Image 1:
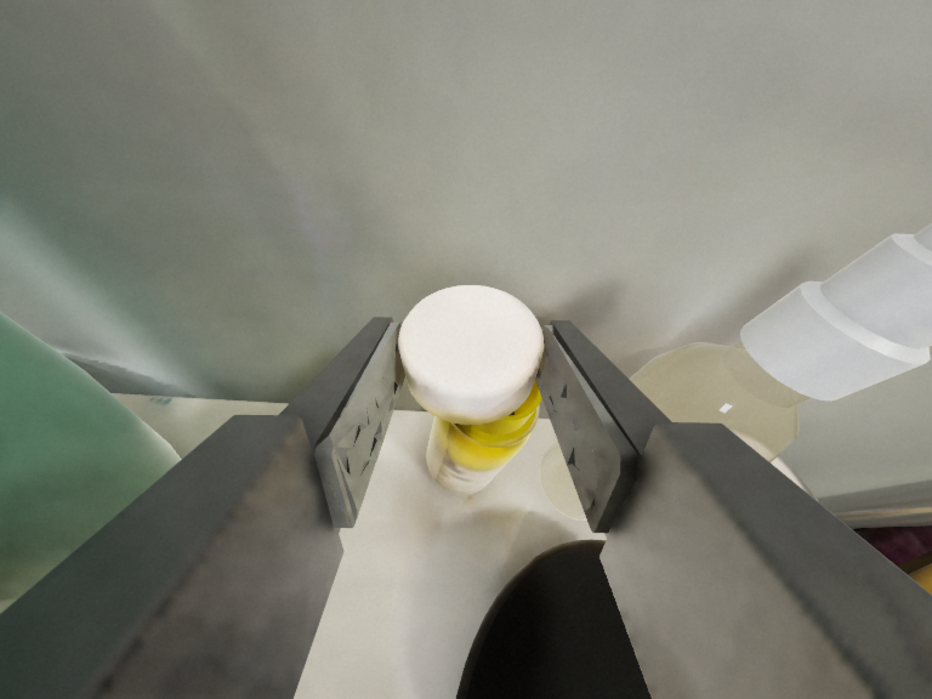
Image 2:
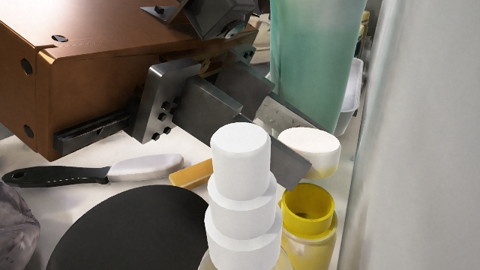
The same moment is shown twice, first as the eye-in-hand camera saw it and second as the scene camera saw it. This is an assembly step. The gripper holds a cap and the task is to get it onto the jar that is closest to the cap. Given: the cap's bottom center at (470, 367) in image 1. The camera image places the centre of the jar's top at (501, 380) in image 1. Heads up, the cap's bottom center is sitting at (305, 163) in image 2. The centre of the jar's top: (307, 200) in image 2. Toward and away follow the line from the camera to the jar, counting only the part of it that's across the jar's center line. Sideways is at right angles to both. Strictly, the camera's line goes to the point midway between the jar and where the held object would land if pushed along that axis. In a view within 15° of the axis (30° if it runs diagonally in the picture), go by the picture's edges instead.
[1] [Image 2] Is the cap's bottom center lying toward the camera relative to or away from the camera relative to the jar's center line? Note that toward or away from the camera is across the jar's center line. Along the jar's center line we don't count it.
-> away
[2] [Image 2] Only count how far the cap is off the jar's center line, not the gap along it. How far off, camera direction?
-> 13 mm too far from the camera.
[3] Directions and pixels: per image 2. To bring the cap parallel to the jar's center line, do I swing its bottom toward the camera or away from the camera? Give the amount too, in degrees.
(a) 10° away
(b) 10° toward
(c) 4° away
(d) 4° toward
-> a
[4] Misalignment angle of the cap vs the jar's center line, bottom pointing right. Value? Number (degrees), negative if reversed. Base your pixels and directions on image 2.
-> -1
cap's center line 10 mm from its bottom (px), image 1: (470, 341)
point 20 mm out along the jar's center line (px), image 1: (523, 337)
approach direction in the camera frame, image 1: [-0.18, 0.61, 0.78]
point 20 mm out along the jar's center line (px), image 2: (312, 170)
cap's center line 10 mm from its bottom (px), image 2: (308, 145)
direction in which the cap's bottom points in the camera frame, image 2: [-0.04, 0.91, 0.42]
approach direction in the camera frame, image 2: [0.03, 0.83, 0.56]
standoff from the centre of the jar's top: 13 mm
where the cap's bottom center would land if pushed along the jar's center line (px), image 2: (302, 181)
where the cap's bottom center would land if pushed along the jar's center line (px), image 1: (461, 393)
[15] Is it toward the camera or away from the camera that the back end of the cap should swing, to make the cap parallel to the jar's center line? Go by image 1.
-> away
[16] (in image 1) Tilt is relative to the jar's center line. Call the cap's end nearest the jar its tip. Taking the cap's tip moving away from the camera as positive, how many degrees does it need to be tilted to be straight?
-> -4°
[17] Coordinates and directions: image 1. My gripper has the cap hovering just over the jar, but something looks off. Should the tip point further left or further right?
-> Further left.
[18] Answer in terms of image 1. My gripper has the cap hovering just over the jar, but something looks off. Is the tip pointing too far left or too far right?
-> Too far right.
